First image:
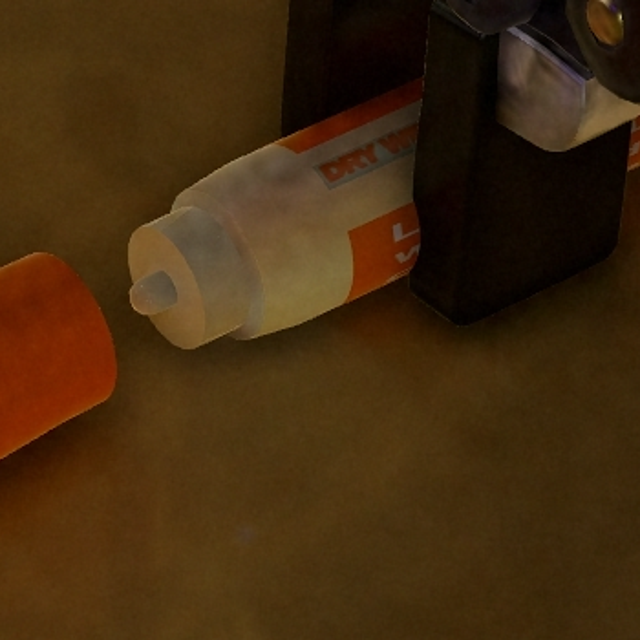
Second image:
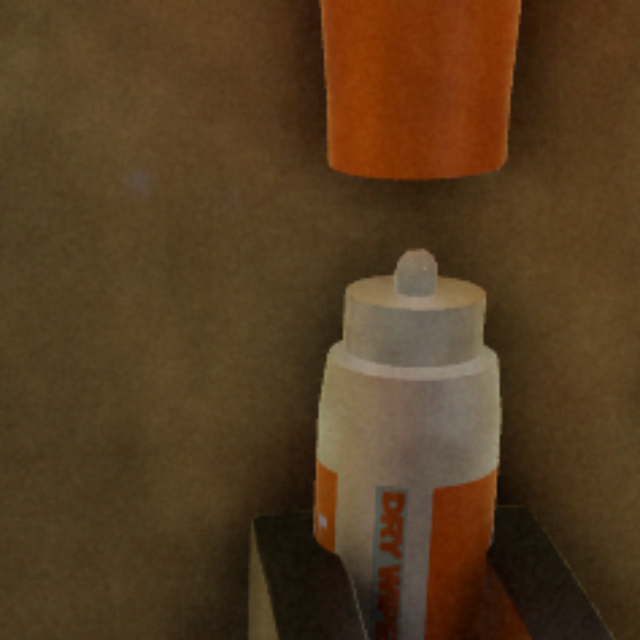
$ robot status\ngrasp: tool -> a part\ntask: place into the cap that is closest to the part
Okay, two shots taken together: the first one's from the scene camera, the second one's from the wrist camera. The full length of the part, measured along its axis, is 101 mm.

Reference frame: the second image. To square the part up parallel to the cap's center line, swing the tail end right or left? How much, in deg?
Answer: Right, 1.8°
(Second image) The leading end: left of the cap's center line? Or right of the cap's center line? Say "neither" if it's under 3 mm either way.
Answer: neither
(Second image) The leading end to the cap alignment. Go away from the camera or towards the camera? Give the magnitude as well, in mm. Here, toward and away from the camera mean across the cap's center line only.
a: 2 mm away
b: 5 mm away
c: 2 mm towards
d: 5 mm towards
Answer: c
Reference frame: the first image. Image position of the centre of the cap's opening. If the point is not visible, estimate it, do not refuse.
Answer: (67, 328)
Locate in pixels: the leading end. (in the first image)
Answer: (132, 303)
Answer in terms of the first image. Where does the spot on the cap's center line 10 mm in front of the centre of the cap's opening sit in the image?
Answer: (151, 287)
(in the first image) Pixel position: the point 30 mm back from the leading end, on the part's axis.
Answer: (381, 190)
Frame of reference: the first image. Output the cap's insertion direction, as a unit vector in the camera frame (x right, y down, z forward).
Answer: [-0.79, 0.41, -0.46]
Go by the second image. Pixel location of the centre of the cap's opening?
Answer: (416, 161)
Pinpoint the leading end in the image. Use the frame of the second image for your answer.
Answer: (417, 249)
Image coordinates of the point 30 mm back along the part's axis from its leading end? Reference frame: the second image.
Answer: (400, 551)
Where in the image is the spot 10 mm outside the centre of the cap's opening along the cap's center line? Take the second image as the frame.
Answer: (413, 272)
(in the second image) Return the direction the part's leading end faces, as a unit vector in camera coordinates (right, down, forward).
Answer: [-0.01, -0.92, -0.40]
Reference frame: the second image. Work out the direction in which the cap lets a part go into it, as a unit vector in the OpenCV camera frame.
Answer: [-0.04, -0.91, -0.40]
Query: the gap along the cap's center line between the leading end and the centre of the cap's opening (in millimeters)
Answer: 8 mm
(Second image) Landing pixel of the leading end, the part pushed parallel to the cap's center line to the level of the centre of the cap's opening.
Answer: (420, 157)
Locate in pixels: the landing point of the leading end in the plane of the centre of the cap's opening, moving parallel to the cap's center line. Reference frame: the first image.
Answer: (63, 336)
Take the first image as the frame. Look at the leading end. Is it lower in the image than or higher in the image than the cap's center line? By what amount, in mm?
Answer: Lower, 1 mm
